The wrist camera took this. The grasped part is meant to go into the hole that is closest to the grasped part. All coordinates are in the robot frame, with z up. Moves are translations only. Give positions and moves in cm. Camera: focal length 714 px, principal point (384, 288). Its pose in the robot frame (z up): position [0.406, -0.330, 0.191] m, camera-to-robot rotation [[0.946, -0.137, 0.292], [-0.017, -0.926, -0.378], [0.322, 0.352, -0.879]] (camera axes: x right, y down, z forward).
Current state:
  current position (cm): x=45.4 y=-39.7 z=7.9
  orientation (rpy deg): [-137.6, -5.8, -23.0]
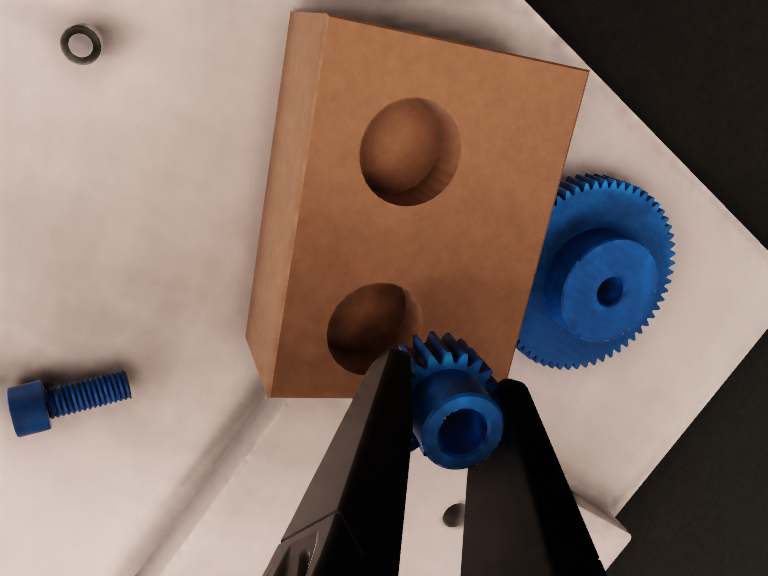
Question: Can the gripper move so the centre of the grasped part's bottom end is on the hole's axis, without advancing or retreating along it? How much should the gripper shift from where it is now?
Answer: x=-0.1 y=-0.3 z=0.0
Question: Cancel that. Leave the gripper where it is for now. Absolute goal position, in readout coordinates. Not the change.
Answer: x=45.4 y=-39.7 z=7.9
